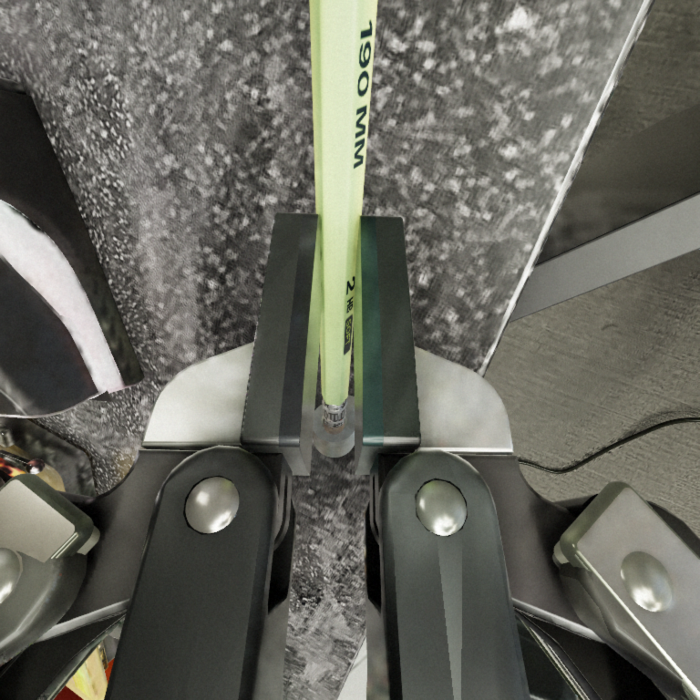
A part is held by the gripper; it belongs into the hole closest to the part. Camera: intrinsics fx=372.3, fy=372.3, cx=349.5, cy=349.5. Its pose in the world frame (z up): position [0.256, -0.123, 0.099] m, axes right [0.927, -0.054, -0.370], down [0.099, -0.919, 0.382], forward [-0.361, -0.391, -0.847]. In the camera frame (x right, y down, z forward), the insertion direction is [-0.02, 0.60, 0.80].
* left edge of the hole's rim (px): (321, 421)
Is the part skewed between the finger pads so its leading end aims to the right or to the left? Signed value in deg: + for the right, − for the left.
0
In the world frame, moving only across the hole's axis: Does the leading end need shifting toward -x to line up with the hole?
yes
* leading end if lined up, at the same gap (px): (333, 400)
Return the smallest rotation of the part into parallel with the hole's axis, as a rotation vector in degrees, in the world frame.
[1, -1, 1]
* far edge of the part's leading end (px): (333, 416)
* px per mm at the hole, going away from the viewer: 2.4
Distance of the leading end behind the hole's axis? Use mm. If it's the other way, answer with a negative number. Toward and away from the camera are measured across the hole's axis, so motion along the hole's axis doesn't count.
-9
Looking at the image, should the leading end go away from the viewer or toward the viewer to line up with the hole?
away
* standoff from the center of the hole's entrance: 16 mm
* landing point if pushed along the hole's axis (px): (334, 444)
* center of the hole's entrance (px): (334, 420)
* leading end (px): (334, 425)
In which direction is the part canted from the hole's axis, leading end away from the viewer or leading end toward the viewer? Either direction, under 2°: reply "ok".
ok
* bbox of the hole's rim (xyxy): [321, 409, 346, 432]
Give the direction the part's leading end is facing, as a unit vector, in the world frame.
[-0.26, -0.87, -0.41]
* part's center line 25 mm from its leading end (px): (334, 384)
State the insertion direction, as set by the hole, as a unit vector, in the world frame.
[-0.25, -0.87, -0.44]
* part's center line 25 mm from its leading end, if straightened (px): (332, 385)
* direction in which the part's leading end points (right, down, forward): [-0.04, 0.62, 0.78]
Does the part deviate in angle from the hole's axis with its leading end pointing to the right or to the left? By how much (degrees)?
1° left
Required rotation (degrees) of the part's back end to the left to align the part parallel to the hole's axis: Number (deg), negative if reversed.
1
